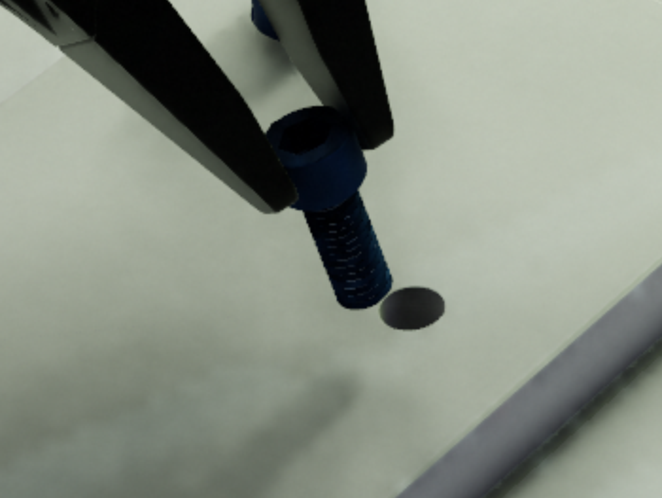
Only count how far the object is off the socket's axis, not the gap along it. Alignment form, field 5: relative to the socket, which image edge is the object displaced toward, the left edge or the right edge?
Left edge
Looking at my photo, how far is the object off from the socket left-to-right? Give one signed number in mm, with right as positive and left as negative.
-6.0 mm
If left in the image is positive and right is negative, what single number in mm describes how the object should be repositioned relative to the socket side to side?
-6.0 mm
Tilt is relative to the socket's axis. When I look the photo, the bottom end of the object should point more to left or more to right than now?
left
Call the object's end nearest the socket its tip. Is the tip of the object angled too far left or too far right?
Too far right
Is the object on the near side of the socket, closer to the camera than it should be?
Yes
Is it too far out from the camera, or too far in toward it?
Too far in toward the camera, 6.4 mm.
